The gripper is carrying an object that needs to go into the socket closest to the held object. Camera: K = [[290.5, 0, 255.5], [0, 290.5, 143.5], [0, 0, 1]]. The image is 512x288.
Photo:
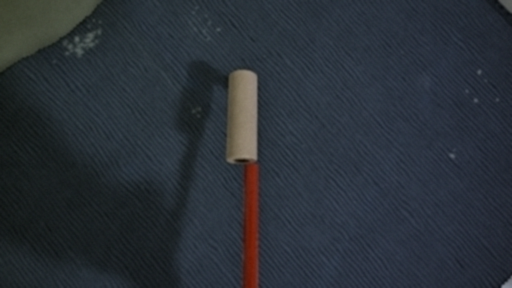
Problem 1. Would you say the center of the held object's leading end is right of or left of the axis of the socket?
Right

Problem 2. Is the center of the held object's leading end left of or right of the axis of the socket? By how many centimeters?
Right, 0.5 cm

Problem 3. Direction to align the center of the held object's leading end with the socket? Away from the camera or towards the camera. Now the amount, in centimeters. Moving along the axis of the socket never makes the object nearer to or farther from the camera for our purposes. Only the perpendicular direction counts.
Unclear from this view: probably between 0.1 cm towards and 1.0 cm away. I'd look again from closer, or from another side.

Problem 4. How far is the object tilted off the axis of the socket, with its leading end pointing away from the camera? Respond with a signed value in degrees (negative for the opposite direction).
-0.5

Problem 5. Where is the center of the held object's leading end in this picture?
(251, 165)

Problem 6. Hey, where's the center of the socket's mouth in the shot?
(241, 160)

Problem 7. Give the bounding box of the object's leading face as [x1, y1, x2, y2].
[244, 163, 257, 166]

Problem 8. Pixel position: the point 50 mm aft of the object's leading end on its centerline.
(250, 265)

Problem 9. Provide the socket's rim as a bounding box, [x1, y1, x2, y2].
[232, 158, 250, 162]

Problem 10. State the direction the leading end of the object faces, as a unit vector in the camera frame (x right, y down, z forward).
[0.00, -0.96, 0.27]

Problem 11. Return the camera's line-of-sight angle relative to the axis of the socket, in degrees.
77.0 degrees

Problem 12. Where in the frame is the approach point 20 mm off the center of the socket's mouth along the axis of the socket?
(240, 198)

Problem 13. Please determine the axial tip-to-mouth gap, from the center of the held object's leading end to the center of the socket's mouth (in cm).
0.3 cm
